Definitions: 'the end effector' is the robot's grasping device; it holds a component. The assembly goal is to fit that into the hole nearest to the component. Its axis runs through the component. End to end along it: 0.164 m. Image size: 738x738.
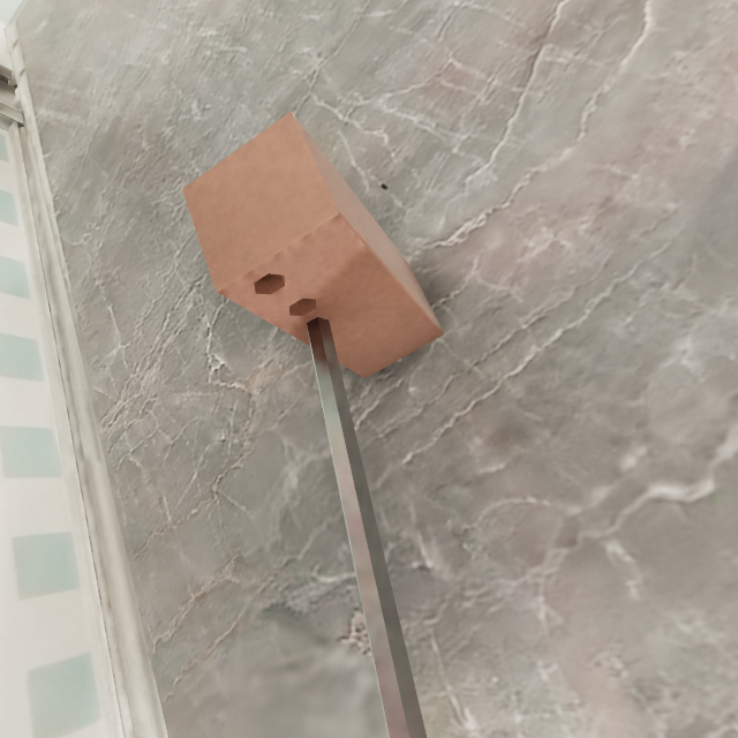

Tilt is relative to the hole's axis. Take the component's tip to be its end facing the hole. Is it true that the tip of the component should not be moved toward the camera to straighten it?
No
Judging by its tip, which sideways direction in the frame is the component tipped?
Right
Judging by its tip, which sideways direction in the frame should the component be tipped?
Left
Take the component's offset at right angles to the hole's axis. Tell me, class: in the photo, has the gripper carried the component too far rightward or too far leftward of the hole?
It has carried it too far rightward.
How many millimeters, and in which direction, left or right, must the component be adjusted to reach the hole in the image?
1.4 mm, left
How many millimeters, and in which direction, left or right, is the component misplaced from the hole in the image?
1.4 mm, right
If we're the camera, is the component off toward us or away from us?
away from us
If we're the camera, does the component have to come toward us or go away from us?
toward us
